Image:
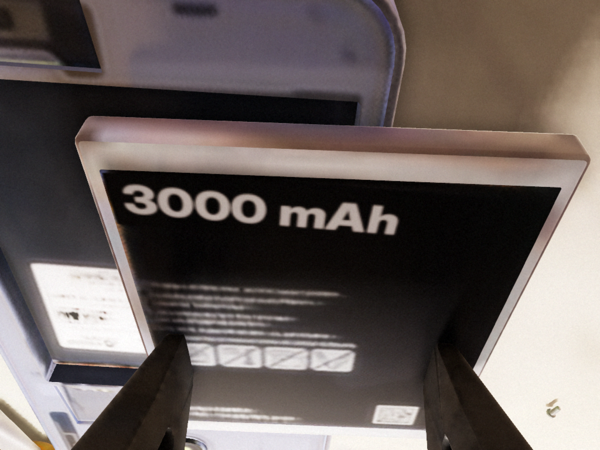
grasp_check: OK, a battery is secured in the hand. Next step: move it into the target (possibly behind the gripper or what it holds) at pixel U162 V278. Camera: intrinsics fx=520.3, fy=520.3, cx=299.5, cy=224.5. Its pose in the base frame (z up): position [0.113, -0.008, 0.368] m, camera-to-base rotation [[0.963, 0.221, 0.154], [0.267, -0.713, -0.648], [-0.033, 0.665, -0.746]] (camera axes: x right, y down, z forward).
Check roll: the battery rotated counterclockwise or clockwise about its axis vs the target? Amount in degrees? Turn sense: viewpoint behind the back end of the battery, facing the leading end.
2° counterclockwise

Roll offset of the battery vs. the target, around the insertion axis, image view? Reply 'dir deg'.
ccw 2

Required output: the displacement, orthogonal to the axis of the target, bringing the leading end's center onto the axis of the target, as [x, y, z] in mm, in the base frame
[-28.4, -7.9, 0.0]

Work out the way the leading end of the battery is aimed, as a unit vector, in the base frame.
[-0.01, 0.04, -1.00]

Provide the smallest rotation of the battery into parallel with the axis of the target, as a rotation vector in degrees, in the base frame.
[-2, -1, 0]

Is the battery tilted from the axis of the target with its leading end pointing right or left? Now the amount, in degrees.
0°

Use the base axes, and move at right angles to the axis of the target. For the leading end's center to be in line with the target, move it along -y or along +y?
-y

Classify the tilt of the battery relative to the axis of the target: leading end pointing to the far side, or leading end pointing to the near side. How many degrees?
3° to the near side
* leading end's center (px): (317, 311)
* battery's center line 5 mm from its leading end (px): (317, 335)
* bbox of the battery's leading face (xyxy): [84, 113, 581, 419]
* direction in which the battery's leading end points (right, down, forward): [0.03, -0.70, 0.72]
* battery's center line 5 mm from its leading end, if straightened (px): (317, 334)
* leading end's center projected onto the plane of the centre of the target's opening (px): (317, 282)
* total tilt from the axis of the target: 3°
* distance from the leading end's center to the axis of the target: 29.5 mm
